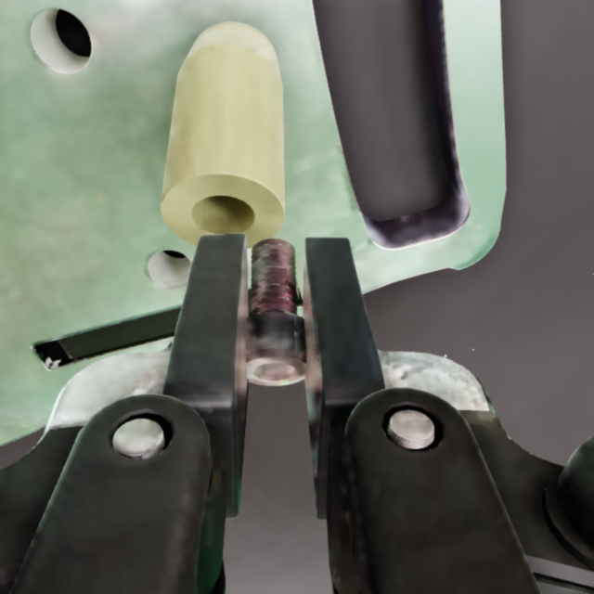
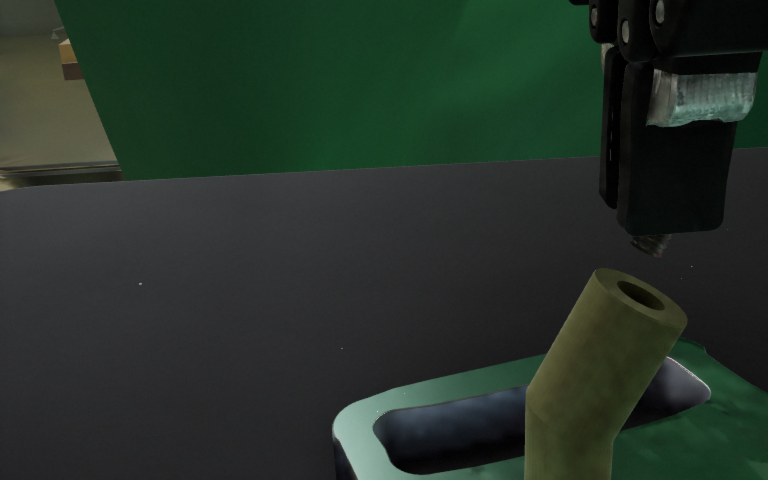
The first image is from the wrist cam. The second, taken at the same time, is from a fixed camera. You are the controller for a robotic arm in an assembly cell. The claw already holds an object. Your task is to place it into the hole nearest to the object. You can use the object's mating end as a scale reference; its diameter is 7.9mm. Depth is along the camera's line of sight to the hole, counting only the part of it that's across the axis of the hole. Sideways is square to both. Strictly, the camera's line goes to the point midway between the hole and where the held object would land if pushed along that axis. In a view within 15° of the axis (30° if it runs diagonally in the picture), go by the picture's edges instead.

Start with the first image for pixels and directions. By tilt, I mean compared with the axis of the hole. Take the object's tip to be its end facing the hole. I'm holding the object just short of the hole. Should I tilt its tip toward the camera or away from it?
Toward the camera.
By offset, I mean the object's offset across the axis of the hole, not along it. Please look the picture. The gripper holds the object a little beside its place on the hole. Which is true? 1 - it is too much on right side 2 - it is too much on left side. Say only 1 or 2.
1
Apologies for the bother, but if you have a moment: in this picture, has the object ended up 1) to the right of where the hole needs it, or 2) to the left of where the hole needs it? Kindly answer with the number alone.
1
